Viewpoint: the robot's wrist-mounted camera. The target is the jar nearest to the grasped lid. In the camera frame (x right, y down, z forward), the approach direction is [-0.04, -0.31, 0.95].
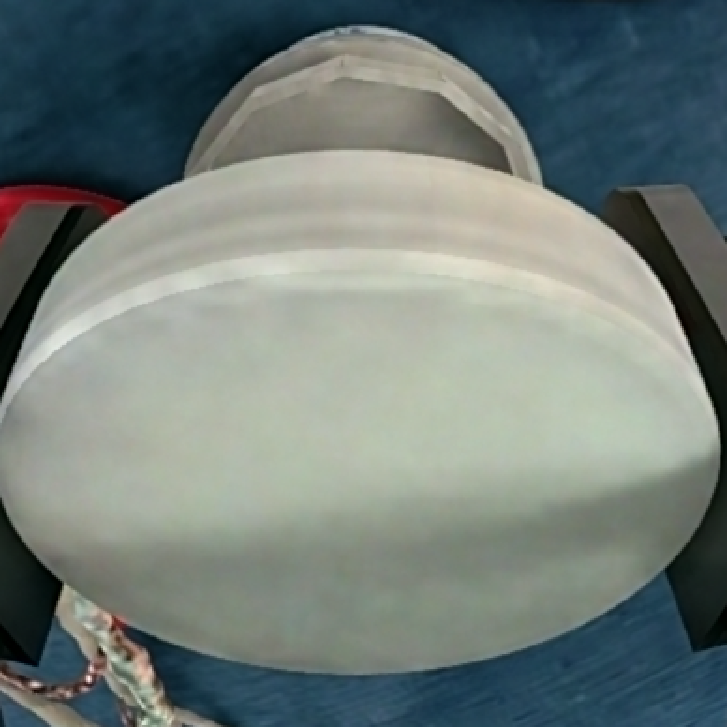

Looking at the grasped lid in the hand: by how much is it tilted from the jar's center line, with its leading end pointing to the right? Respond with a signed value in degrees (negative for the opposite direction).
-0.8
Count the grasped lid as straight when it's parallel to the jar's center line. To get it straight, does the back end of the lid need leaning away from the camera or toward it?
Toward the camera
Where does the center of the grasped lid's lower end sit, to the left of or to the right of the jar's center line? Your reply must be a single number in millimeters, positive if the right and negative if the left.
-0.2
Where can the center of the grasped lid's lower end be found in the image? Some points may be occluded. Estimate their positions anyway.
(355,429)
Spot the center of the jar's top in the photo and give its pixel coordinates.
(360,253)
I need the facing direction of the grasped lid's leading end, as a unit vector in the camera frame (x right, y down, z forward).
[-0.04, -0.60, 0.80]
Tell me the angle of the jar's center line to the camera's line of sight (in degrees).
20.9°
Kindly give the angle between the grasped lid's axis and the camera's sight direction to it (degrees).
51.7°
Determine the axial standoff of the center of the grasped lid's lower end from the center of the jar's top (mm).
38.4 mm
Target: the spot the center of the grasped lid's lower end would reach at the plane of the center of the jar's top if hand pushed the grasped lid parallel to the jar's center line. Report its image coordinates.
(358,255)
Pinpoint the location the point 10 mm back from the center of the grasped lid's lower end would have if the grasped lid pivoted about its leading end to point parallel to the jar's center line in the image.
(354,507)
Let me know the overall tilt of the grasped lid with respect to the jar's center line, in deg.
18.5°
